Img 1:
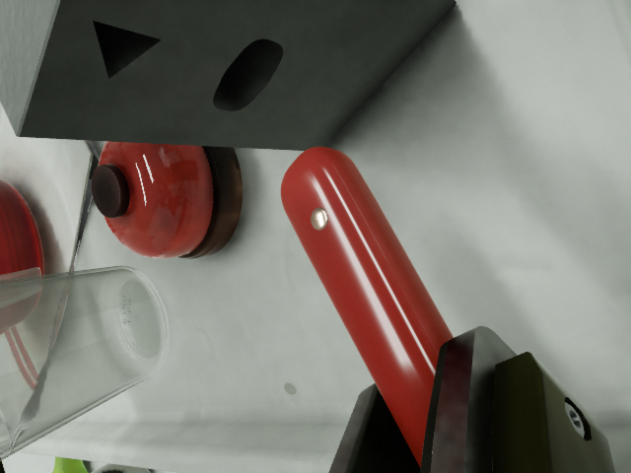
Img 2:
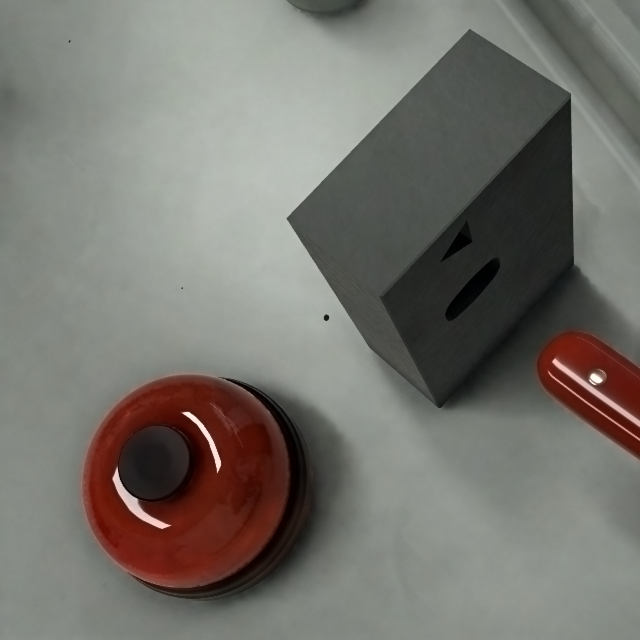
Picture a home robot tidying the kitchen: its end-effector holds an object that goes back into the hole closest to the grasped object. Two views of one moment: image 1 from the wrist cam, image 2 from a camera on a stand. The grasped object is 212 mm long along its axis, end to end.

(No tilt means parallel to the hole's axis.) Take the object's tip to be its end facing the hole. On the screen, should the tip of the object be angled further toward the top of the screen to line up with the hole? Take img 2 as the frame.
Yes
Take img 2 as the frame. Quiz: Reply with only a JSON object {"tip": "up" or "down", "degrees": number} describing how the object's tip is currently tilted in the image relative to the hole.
{"tip": "down", "degrees": 2}
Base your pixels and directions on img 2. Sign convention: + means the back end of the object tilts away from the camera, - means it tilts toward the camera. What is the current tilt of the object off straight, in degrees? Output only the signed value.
-9
